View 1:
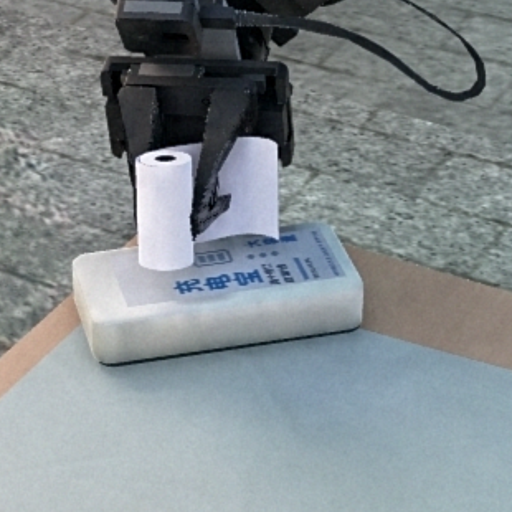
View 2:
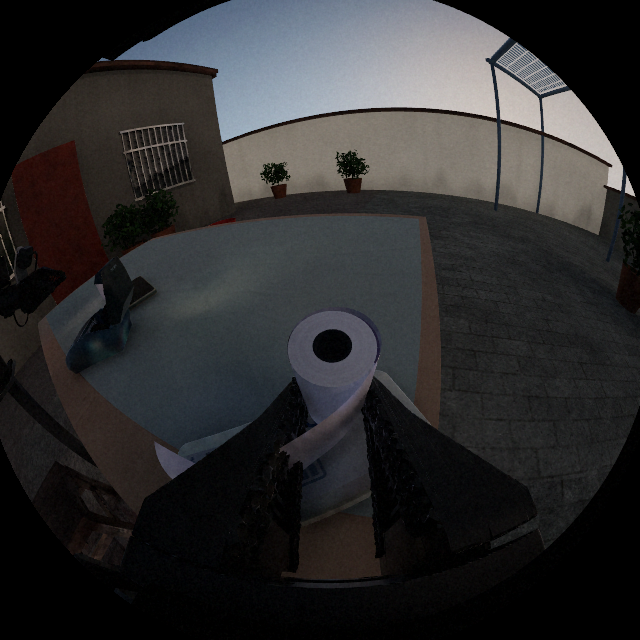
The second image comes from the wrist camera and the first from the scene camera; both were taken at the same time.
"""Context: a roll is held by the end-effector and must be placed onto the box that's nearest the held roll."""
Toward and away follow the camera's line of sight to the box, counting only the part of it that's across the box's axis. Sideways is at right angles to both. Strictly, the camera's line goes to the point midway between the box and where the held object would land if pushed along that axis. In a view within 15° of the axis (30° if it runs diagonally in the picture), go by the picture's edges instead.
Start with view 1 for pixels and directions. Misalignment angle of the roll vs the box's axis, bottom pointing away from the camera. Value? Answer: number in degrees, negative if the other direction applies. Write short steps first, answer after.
Bottom at (204, 250)
50 mm back along its center line: (202, 159)
If it were straight, that would be at (203, 169)
The difference has a component of 12.5 px away from the camera
At about 1.02 px/mm, that's 12.5 / 1.02 = 12.3 mm
Its tail end leans asin(12.3 / 50) = 14° that way, so its bottom points towards the camera
Final answer: -14
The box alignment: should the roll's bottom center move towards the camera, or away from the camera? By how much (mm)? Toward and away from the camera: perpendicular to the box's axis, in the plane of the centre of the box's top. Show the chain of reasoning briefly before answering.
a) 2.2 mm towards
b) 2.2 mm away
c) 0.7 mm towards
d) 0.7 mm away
View 1: bottom at (204, 250), box at (214, 269)
View 2: bottom at (302, 441), box at (297, 456)
Let g be the gap along the axis, d the offset away from view 1's camera, and s the offset to the right in view 1
s ≈ -5.3 mm
In view 1 it looks 10.0 mm out along the axis: 0.82 g + 0.58 d = 10.0
In view 2 it looks 5.3 mm out along the axis: 0.38 g - 0.86 d + 0.34 s = 5.3
Solving: g = 13.7 mm, d = -2.2 mm
Final answer: b
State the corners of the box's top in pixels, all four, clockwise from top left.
(71, 254), (326, 218), (365, 284), (95, 323)
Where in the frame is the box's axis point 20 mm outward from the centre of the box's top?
(214, 237)
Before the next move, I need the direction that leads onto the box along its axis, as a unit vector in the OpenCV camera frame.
[0.09, 0.88, 0.47]
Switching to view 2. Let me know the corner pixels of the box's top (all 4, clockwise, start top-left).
(176, 445), (380, 365), (444, 439), (191, 545)
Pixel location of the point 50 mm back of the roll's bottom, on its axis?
(278, 414)
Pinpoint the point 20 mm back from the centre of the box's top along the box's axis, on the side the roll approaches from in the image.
(289, 442)
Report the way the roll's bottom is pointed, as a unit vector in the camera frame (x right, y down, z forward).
[0.06, 0.62, 0.78]
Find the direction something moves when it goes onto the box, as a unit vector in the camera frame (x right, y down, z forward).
[0.11, 0.79, 0.61]
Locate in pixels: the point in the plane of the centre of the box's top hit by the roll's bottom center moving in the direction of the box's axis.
(307, 451)
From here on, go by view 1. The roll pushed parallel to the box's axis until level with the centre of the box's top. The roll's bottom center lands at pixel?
(204, 271)
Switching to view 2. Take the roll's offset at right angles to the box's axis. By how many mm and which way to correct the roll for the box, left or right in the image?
5.7 mm left
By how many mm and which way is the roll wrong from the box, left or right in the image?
5.7 mm right
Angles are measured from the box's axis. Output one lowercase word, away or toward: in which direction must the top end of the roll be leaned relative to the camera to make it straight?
away
